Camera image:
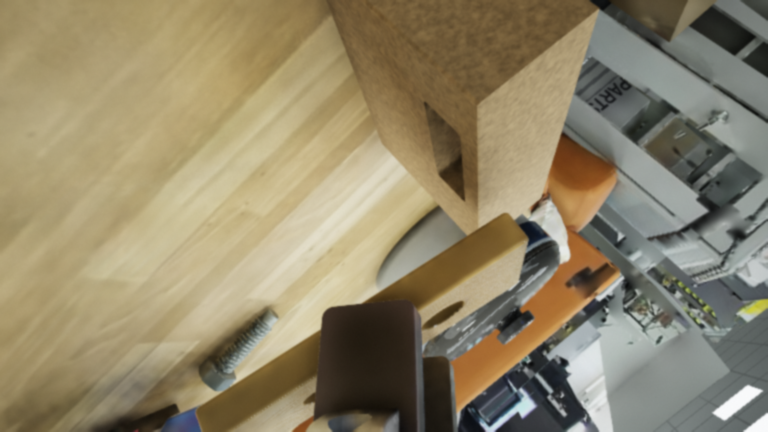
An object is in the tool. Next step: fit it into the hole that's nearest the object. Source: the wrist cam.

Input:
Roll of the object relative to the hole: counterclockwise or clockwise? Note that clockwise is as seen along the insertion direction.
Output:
Counterclockwise

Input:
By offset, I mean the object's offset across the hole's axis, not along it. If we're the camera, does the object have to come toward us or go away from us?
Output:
away from us

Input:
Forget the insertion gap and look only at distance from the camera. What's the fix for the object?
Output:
Move it away from the camera.

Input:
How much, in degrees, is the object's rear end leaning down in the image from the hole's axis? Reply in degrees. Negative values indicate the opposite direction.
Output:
-7

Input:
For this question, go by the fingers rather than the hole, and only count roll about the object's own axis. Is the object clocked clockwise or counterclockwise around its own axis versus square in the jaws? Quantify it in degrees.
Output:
Clockwise, 12°

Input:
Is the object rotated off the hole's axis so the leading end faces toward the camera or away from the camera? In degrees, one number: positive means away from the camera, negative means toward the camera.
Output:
-1

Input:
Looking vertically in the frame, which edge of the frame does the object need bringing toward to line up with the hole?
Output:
The top edge

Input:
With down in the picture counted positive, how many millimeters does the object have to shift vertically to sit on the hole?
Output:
-32.4 mm
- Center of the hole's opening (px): [447, 157]
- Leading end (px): [514, 250]
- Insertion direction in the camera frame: [0.78, -0.62, 0.08]
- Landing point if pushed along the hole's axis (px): [526, 240]
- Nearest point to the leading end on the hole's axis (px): [436, 166]
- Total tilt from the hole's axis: 7°
